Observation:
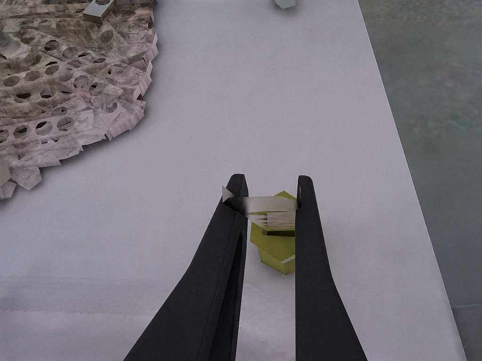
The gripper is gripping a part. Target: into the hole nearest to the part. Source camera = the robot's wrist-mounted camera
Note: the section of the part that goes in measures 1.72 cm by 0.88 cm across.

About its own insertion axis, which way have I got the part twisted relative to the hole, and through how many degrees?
Counterclockwise, through 5 degrees.
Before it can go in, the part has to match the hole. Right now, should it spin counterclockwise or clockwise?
clockwise
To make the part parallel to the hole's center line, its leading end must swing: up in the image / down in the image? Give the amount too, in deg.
Down, 1 deg
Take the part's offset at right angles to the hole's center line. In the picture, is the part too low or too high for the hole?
It's too high in the picture.
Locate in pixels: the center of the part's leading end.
(285, 221)
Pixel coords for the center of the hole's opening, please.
(281, 225)
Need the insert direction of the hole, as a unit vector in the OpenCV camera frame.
[0.13, 0.19, 0.97]
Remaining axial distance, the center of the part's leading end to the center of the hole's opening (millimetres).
Hard to tell when looking along the axis: roughly 0 to 17 mm. A look from the side would help.
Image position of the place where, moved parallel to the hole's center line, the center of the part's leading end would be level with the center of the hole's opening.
(286, 223)
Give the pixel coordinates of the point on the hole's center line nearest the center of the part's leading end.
(280, 223)
